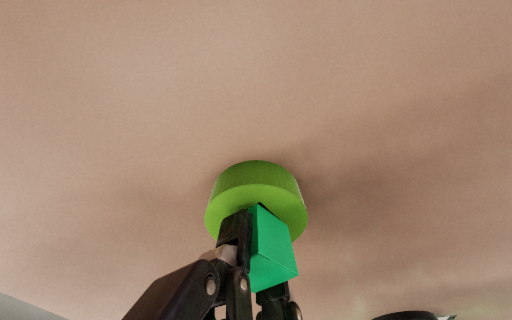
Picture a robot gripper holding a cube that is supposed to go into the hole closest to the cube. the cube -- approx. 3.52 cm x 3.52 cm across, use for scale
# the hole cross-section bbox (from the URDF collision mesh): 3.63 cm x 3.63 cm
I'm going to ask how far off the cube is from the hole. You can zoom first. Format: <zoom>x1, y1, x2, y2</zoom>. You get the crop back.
<zoom>200, 160, 340, 300</zoom>
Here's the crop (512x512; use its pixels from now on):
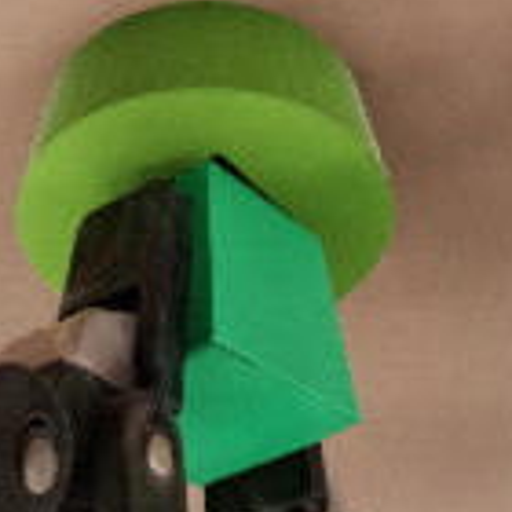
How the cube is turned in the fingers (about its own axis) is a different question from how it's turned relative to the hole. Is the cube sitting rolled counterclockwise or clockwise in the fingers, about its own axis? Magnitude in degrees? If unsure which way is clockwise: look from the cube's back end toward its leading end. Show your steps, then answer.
Across its leading end, its midline runs from (149, 278) to (267, 200)
Square in the fingers, that would run from (143, 274) to (273, 205)
So it's rolled about 7° counterclockwise
So: counterclockwise, 7 deg
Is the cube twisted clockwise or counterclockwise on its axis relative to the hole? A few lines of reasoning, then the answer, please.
Across its leading end, its midline runs from (149, 278) to (267, 200)
Matched to the hole, that would run from (144, 275) to (272, 204)
So it's rolled about 5° counterclockwise
So: counterclockwise
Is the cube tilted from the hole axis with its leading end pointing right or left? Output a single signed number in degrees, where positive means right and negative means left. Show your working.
Leading end at (205, 241)
30 mm back along its center line: (210, 391)
If it were straight, that would be at (207, 393)
The difference has a component of 3.5 px right
At about 5.86 px/mm, that's 3.5 / 5.86 = 0.6 mm
Its back end leans asin(0.6 / 30) = 1° that way, so its leading end points left
So: -1
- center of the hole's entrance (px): (205, 235)
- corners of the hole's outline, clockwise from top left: (87, 228), (219, 151), (320, 242), (194, 304)
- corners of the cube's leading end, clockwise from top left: (89, 243), (207, 156), (321, 239), (204, 310)
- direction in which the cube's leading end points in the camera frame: [-0.03, -0.51, 0.86]
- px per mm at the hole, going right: 4.6
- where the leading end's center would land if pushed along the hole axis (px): (205, 230)
